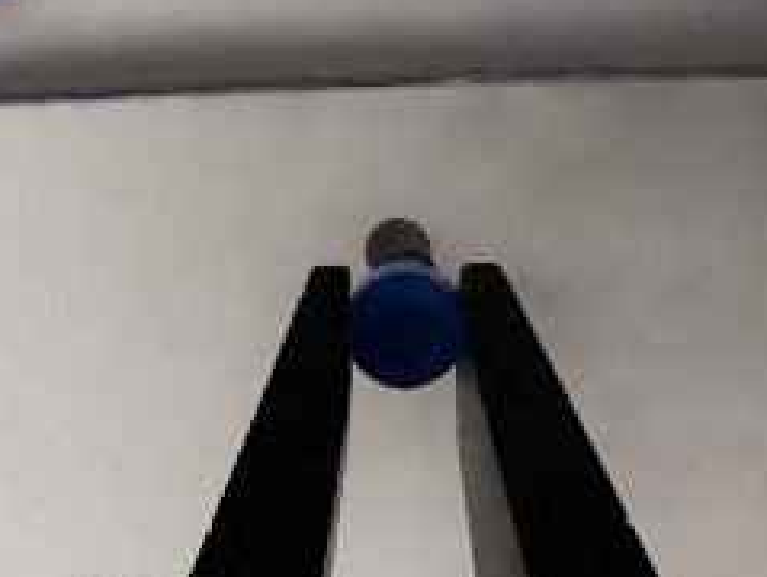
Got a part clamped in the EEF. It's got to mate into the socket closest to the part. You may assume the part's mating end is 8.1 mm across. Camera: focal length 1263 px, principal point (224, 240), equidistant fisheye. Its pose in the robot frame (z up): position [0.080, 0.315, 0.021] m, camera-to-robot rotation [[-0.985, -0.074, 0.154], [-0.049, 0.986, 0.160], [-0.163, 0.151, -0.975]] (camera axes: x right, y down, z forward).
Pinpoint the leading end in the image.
(409, 282)

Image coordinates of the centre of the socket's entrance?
(398, 250)

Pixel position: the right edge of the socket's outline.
(431, 251)

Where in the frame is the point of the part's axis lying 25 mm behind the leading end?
(405, 325)

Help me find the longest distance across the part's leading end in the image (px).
65 px

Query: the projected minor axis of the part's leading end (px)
63 px

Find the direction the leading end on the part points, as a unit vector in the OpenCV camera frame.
[0.16, -0.16, 0.97]

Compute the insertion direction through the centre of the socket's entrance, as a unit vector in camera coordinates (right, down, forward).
[0.16, -0.15, 0.98]

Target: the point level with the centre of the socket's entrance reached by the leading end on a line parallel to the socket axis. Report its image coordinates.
(411, 264)

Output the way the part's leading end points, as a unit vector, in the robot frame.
[0.00, 0.00, -1.00]

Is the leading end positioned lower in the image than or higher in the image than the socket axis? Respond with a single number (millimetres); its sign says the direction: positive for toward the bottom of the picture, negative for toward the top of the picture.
1.9

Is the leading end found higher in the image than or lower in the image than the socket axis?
lower

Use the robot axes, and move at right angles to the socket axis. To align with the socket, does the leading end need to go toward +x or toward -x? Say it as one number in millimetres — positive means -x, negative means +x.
-1.8

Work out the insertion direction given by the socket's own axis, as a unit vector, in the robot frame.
[0.00, 0.00, -1.00]

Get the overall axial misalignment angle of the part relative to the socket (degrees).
0°
